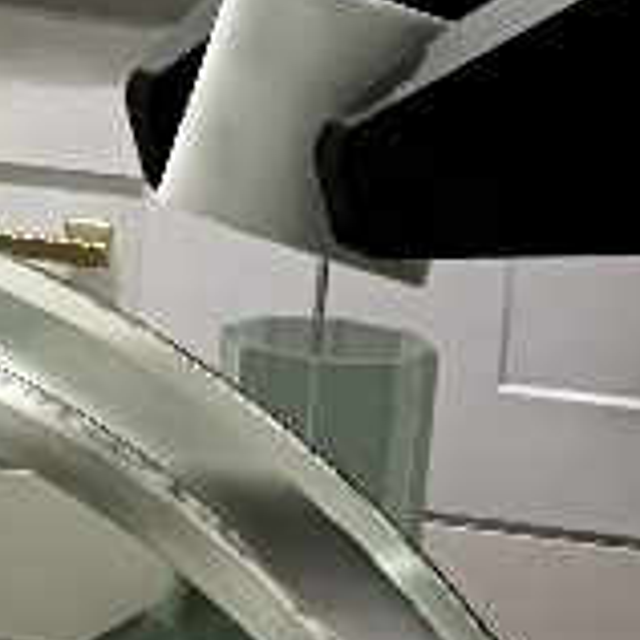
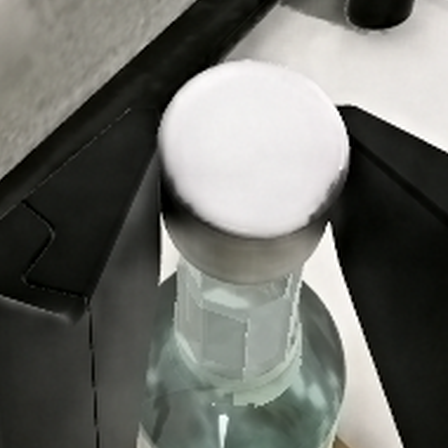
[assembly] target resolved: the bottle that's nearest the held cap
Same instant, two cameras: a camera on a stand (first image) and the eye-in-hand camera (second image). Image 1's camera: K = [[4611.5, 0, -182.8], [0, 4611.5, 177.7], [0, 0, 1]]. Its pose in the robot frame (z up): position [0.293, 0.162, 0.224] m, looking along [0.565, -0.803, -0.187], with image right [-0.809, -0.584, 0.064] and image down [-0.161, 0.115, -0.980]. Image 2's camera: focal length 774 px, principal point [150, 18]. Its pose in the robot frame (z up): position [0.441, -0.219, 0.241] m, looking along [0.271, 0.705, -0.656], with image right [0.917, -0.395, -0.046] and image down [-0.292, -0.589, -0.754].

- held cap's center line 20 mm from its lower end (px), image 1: [365, 12]
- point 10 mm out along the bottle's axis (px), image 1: [339, 220]

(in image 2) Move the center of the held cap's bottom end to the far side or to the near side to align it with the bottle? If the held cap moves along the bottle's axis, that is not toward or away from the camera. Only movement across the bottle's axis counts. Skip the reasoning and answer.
near side

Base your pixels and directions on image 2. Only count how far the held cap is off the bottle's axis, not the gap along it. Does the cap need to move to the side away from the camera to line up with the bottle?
No
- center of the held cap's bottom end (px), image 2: [243, 201]

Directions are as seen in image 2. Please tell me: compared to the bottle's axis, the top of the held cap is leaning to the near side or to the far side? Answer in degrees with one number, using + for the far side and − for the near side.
-17

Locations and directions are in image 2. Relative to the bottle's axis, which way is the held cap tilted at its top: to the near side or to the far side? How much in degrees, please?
near side, 17 degrees
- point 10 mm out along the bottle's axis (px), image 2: [242, 221]
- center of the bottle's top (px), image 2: [240, 262]
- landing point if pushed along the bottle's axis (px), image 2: [241, 234]
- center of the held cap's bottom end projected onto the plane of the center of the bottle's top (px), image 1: [280, 340]
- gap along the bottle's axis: 8.0 mm

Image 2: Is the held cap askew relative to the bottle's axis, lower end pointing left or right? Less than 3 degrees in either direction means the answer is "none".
none

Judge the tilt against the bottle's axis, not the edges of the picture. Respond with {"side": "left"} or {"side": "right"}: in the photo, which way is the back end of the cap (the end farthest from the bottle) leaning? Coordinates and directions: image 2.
{"side": "right"}
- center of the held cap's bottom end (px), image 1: [288, 245]
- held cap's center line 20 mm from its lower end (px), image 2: [252, 144]
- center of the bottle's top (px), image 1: [328, 338]

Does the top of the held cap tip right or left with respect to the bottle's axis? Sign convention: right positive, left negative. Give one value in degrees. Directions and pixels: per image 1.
13

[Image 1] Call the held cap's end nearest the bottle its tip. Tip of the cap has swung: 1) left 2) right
1

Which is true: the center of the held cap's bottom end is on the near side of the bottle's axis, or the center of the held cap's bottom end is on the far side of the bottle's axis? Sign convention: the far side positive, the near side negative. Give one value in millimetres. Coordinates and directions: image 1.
-2.4

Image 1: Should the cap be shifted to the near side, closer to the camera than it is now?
No
